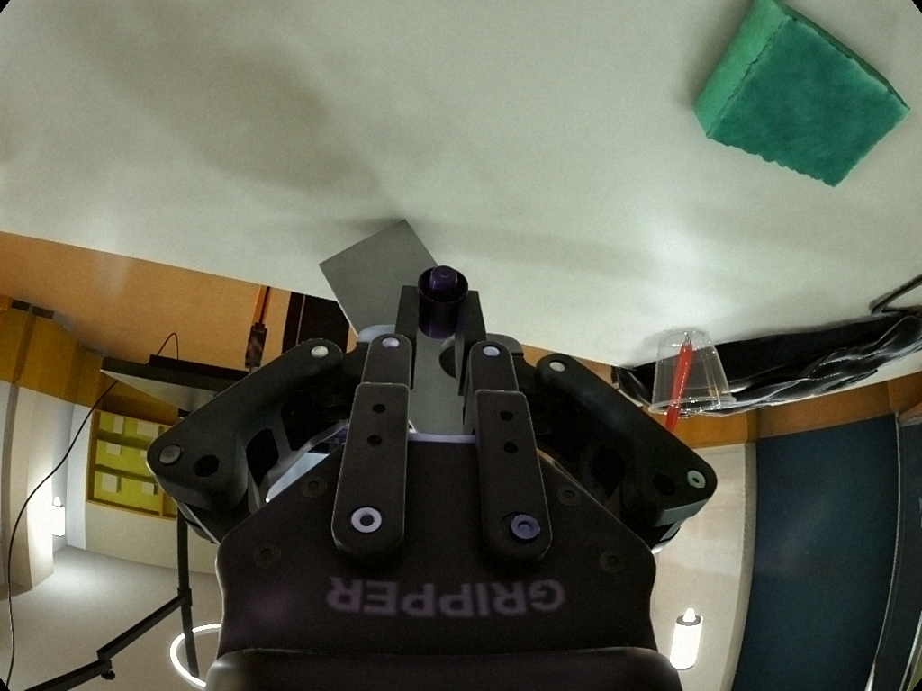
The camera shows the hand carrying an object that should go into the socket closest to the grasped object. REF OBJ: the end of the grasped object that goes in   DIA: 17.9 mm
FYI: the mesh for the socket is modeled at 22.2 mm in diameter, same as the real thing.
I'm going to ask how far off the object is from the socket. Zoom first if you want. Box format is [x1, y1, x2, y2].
[380, 240, 550, 410]
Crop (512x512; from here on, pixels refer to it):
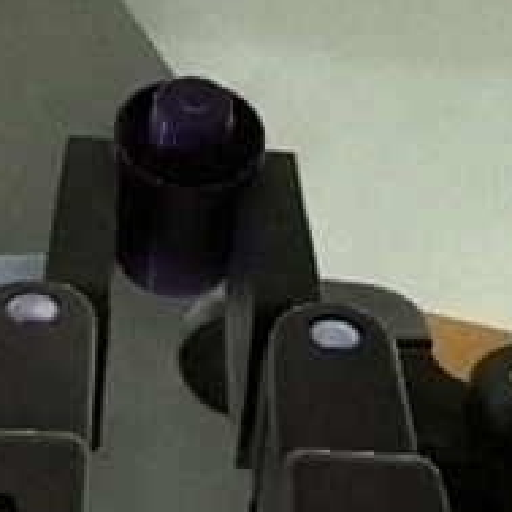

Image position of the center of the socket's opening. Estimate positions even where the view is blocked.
[246, 350]

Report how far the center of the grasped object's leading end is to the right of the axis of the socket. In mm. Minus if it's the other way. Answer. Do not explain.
-13

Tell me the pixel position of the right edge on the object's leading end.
[233, 262]

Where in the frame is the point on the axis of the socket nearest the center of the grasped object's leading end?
[266, 290]

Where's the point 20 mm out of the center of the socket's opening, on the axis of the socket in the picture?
[258, 314]

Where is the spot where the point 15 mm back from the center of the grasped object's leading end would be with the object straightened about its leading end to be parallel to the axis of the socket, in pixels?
[178, 208]

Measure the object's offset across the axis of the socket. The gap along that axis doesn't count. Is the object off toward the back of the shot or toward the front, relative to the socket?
Toward the back

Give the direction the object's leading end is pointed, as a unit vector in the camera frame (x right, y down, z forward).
[-0.13, 0.55, 0.83]

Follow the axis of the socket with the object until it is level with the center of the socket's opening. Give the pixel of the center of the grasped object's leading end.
[168, 316]

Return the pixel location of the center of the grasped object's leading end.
[174, 250]

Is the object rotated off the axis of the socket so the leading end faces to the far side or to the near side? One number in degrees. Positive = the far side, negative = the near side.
-17

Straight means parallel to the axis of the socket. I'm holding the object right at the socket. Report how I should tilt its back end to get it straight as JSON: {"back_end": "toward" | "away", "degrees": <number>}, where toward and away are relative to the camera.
{"back_end": "toward", "degrees": 17}

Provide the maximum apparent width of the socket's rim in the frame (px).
139

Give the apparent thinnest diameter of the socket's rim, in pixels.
133
